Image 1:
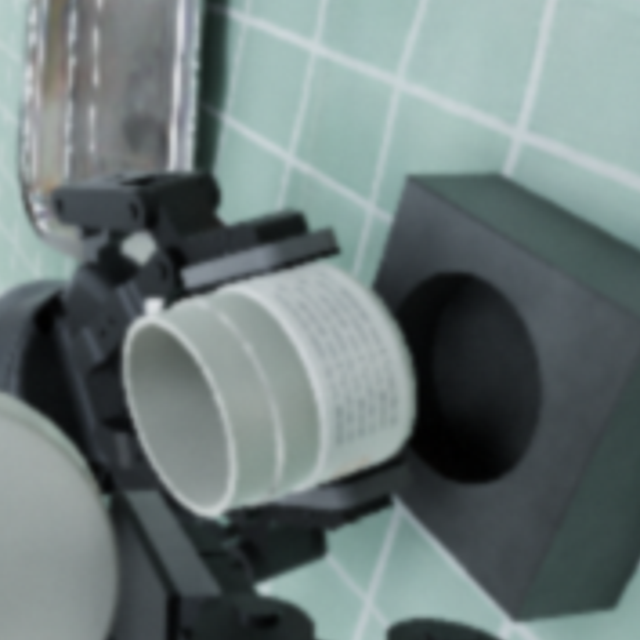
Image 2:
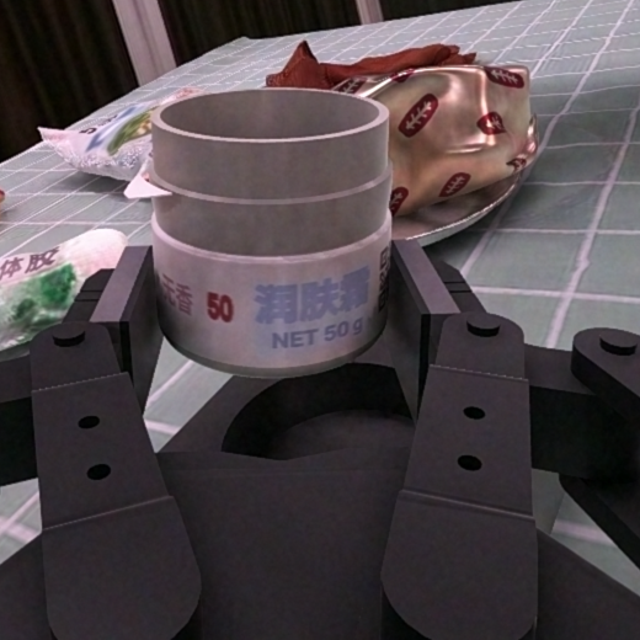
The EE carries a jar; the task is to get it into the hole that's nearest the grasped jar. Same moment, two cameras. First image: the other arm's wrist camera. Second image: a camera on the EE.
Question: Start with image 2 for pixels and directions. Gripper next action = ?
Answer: Swing the jar's tail end 13 deg left, pivoting on its leading end. Shift the jar 6.1 mm right and 1.4 mm towards the camera. Then slide it straight in.
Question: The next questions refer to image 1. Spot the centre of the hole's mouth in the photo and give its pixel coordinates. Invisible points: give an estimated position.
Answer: (455, 377)
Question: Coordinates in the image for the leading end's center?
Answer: (346, 358)
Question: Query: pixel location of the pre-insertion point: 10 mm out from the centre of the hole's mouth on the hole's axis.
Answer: (419, 380)
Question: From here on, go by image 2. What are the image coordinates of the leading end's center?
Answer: (272, 320)
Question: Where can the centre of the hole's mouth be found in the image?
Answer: (330, 430)
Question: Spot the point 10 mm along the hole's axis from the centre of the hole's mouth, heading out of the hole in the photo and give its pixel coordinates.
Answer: (320, 393)
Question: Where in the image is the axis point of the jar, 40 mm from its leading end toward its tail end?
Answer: (269, 140)
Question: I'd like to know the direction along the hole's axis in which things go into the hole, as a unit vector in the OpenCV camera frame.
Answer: [0.24, 0.92, 0.30]
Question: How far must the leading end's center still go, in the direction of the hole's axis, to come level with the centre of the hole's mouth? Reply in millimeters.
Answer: 29.6 mm
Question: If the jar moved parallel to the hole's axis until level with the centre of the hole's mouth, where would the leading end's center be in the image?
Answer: (303, 433)
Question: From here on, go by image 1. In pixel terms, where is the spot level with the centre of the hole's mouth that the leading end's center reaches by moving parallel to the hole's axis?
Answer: (455, 351)
